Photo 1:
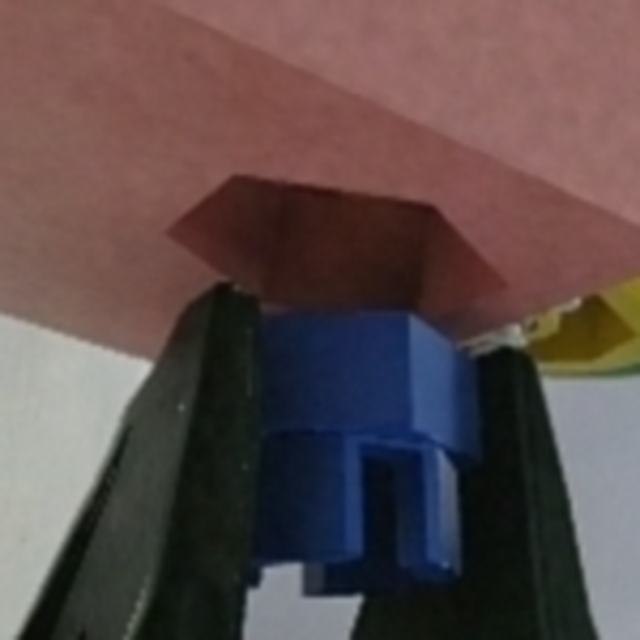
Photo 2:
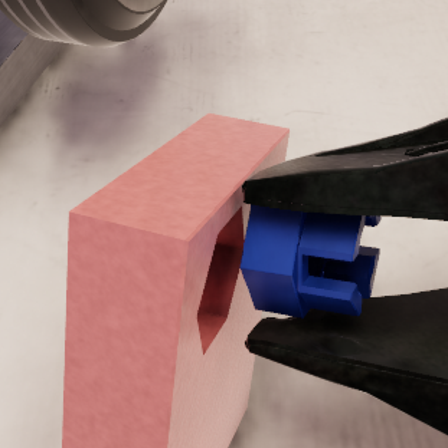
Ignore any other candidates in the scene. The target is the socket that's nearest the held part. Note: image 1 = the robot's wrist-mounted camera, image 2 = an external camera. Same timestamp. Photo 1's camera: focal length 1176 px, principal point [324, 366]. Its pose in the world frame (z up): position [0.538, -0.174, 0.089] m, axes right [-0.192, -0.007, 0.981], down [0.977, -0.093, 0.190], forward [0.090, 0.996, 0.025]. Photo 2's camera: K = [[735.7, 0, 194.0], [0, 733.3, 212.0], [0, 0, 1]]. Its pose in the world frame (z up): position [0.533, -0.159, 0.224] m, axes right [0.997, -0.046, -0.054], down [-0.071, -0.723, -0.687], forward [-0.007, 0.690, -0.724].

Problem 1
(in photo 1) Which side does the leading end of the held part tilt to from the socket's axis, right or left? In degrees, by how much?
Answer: left, 10°
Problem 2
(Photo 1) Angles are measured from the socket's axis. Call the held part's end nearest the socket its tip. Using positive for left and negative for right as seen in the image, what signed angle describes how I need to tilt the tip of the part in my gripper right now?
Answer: -10°
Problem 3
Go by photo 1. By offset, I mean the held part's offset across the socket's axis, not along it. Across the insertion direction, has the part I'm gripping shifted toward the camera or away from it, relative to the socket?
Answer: It has shifted away from the camera.
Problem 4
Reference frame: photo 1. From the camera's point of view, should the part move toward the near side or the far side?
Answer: Toward the near side.
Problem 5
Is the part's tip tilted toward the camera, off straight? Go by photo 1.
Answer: No.
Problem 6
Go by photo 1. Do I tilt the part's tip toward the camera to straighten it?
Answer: Yes.
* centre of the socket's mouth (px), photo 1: [334, 258]
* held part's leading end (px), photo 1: [325, 361]
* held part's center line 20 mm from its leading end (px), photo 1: [327, 540]
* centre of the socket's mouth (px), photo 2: [222, 279]
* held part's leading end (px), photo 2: [266, 240]
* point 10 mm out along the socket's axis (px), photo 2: [264, 290]
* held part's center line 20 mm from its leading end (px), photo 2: [349, 252]
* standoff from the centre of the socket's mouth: 0.6 cm
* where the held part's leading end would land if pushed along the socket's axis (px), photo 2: [241, 234]
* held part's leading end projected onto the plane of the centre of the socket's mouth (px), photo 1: [335, 308]
